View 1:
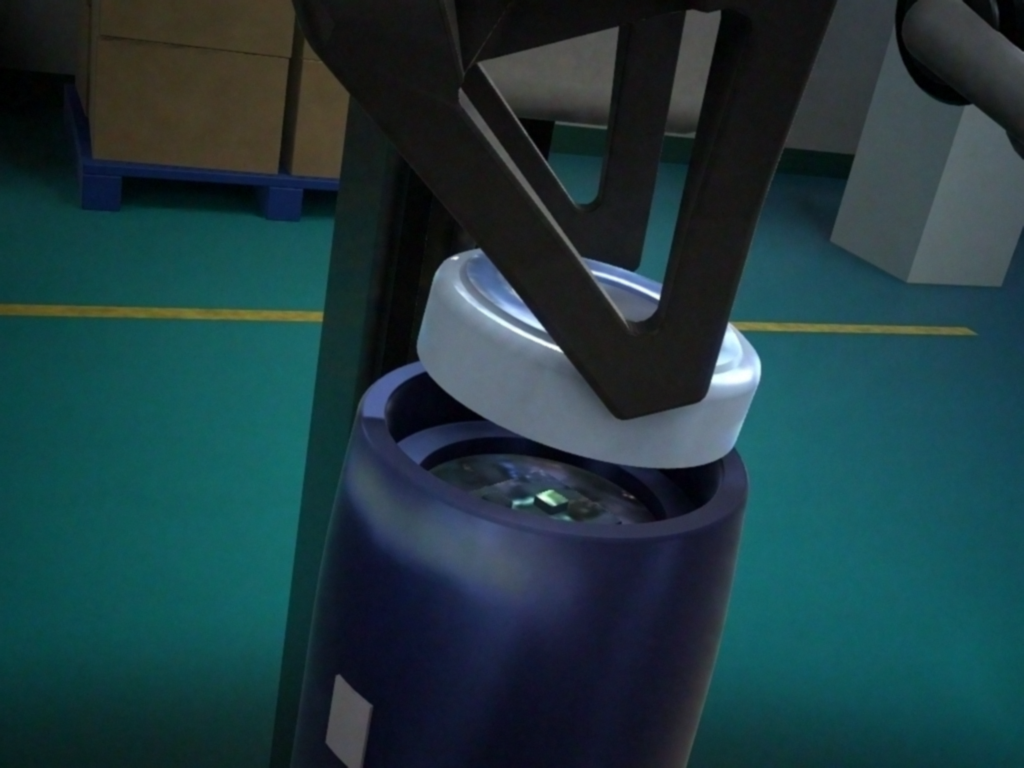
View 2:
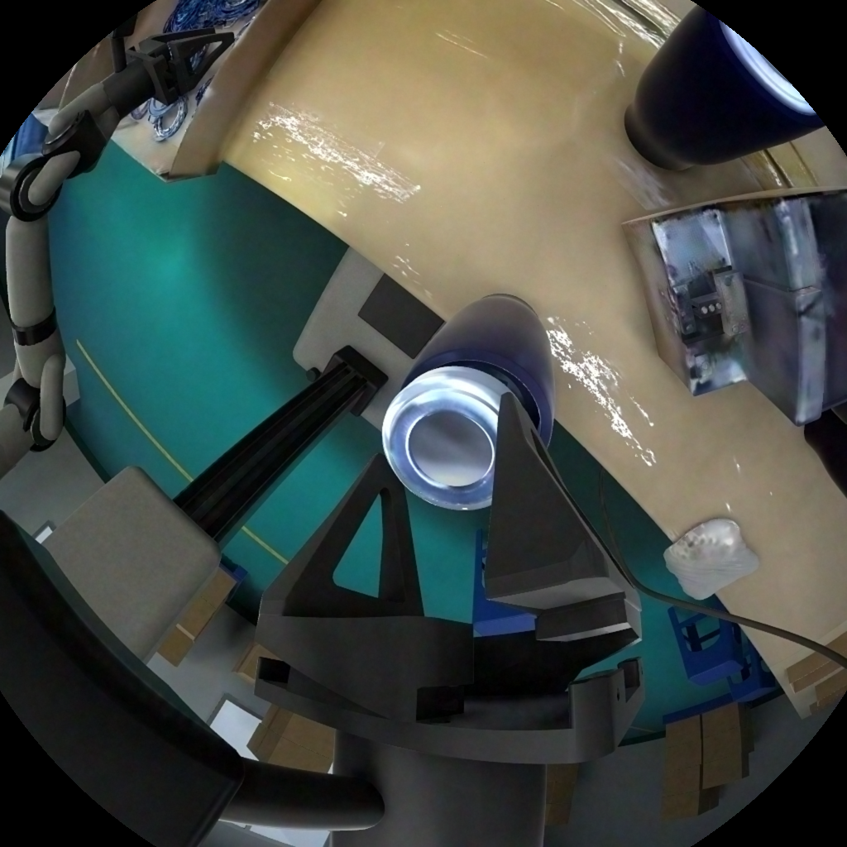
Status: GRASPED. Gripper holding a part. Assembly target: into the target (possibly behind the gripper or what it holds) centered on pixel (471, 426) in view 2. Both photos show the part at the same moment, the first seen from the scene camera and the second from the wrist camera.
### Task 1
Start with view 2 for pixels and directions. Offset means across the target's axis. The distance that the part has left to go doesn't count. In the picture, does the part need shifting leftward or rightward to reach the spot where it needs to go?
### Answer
It needs shifting rightward.
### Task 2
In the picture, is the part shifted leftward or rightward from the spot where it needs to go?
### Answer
It's shifted leftward.
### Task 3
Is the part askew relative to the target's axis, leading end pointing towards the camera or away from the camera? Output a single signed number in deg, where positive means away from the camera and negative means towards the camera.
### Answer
4
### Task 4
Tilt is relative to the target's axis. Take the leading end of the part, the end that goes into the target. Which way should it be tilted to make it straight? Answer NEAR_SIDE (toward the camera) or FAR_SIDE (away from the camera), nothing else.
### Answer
NEAR_SIDE
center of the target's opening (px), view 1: x=555, y=432
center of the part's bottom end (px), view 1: x=578, y=382
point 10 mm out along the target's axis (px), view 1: x=566, y=383
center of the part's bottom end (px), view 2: x=459, y=434
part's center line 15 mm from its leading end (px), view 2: x=449, y=452
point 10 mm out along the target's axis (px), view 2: x=467, y=438
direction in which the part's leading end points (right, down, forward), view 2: [0.33, -0.41, 0.85]
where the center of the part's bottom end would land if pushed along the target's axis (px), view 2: x=463, y=423
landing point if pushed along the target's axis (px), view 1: x=567, y=428
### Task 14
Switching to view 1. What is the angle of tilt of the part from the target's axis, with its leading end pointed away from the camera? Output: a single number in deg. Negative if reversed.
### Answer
-1
